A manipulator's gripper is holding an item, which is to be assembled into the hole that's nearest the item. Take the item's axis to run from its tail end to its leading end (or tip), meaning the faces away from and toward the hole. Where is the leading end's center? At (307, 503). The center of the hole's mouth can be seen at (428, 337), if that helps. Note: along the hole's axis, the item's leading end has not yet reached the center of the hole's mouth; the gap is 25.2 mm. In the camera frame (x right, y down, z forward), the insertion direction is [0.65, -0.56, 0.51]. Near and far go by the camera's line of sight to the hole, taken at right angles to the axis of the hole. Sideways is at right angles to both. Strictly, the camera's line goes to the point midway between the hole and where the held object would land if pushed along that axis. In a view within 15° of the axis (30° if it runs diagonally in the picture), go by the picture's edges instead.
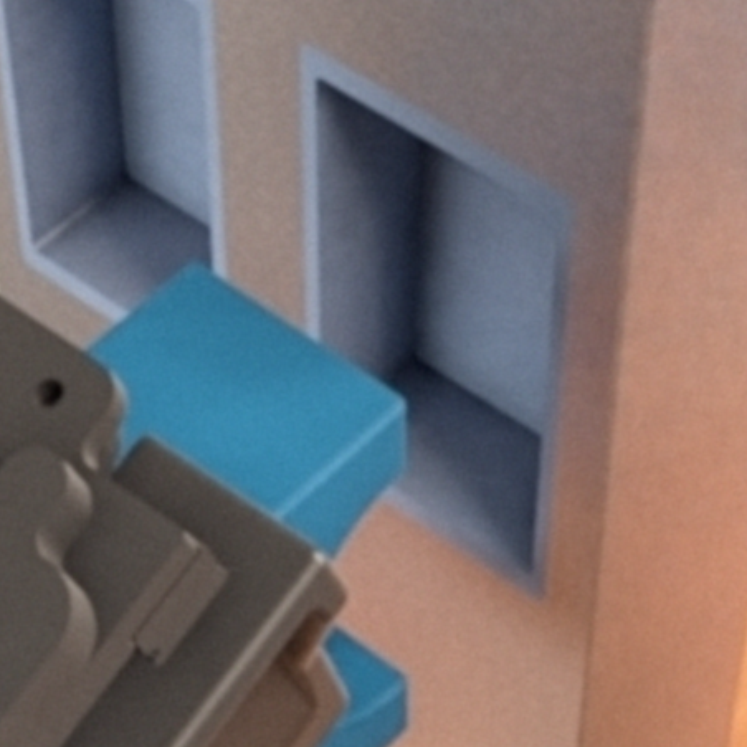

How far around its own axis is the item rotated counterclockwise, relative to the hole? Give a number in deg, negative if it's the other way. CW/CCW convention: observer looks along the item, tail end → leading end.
0
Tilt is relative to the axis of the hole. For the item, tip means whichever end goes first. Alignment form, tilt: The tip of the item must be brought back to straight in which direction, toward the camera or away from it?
The tip must be brought back 2° away from the camera.
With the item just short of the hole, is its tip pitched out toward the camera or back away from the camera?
Out toward the camera
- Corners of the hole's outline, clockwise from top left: (314, 73), (557, 216), (532, 578), (321, 439)
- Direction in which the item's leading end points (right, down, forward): [0.67, -0.57, 0.48]
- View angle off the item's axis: 64°
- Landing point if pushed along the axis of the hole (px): (452, 372)
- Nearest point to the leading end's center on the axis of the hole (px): (282, 468)
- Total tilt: 2°
